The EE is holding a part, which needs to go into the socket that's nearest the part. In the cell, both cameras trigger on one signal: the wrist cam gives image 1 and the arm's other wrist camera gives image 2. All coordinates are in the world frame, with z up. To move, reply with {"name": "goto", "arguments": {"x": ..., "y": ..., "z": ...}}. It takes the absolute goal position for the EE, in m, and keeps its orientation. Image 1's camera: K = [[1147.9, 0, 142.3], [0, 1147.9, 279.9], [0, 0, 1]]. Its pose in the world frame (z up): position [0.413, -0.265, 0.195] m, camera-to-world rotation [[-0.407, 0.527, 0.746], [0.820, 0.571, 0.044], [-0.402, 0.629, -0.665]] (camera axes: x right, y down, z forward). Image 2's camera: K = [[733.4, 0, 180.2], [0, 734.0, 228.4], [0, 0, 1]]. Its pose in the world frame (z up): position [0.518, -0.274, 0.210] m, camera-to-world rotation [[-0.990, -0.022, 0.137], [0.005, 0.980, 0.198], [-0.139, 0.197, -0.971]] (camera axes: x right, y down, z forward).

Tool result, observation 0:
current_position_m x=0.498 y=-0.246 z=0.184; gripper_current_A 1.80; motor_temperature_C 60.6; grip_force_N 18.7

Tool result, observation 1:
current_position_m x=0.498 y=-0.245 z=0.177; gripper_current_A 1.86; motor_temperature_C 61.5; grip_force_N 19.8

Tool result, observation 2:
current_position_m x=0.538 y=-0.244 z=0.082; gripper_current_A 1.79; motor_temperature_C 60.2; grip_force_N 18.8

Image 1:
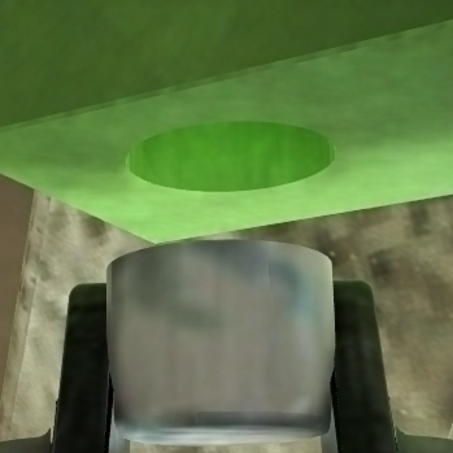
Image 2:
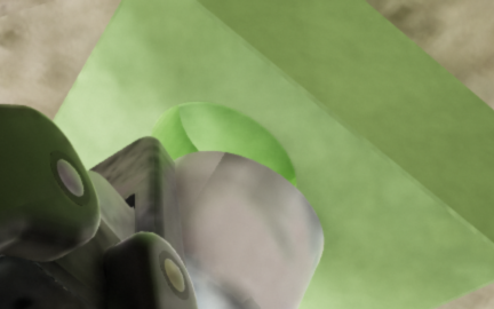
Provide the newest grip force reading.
18.8 N
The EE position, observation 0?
x=0.498 y=-0.246 z=0.184
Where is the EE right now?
x=0.538 y=-0.244 z=0.082
